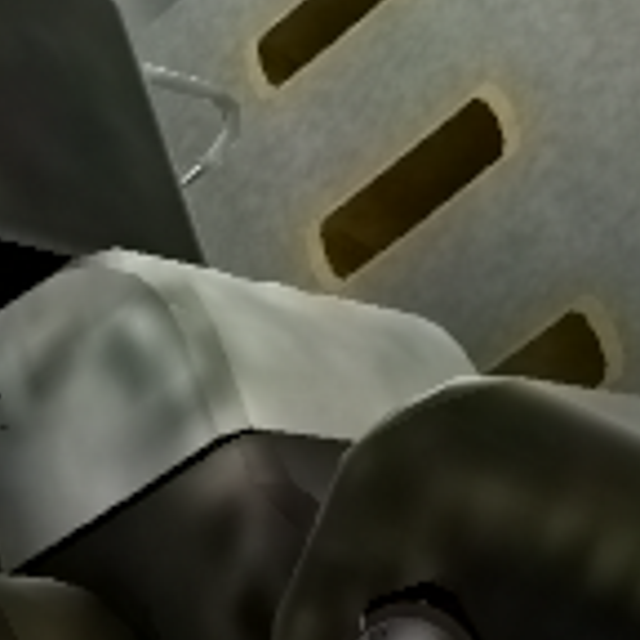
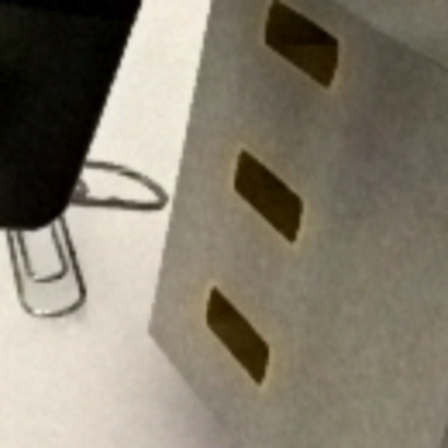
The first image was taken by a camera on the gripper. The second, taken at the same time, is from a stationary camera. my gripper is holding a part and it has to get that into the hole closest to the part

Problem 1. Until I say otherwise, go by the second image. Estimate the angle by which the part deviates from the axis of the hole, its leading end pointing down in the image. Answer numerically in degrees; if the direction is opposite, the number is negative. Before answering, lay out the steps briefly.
Leading end at (161, 189)
10 mm back along its center line: (83, 182)
If it were straight, that would be at (73, 193)
The difference has a component of 11.1 px up in the image
At about 9.82 px/mm, that's 11.1 / 9.82 = 1.1 mm
Its rear end leans asin(1.1 / 10) = 6° that way, so its leading end points down in the image
Final answer: 6
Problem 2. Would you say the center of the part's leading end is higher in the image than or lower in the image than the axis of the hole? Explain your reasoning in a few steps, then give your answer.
Leading end at (161, 189), hole at (266, 194)
Gap along the axis ≈ 15.9 mm
Pushed straight in, it lands at (287, 182)
Its miss has a component of 10.3 px up in the image
Scale that way ≈ 8.71 px/mm
Offset = 10.3 / 8.71 = 1.2 mm
Final answer: Higher
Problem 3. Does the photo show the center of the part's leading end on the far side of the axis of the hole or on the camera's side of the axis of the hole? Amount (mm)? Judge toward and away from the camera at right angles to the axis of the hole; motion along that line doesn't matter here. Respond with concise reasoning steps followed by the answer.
The second image: leading end at (161, 189), hole at (266, 194)
The first image: leading end at (221, 159), hole at (410, 189)
Let g be the gap along the axis, d the offset away from the second image's camera, and s the offset downward in the second image
s ≈ -1.2 mm
In the second image it looks 11.3 mm out along the axis: 0.85 g + 0.52 d = 11.3
In the first image it looks 4.5 mm across the axis (down is positive): -1.0 d + 0.02 s = 4.5
Solving: g = 16.1 mm, d = -4.5 mm
Final answer: Camera's side, 4.5 mm
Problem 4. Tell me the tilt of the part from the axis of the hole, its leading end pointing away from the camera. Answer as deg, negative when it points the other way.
11
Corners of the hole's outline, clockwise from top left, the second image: (240, 144), (305, 201), (294, 247), (232, 187)
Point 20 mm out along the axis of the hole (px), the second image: (109, 203)
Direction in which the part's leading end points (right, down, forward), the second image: [0.73, 0.12, 0.67]
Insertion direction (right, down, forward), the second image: [0.85, -0.01, 0.53]
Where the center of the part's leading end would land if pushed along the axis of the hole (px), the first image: (384, 254)
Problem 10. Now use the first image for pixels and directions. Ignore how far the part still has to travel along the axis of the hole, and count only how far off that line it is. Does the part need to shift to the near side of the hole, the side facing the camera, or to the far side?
far
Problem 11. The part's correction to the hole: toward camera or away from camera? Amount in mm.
Away from camera, 1.2 mm.
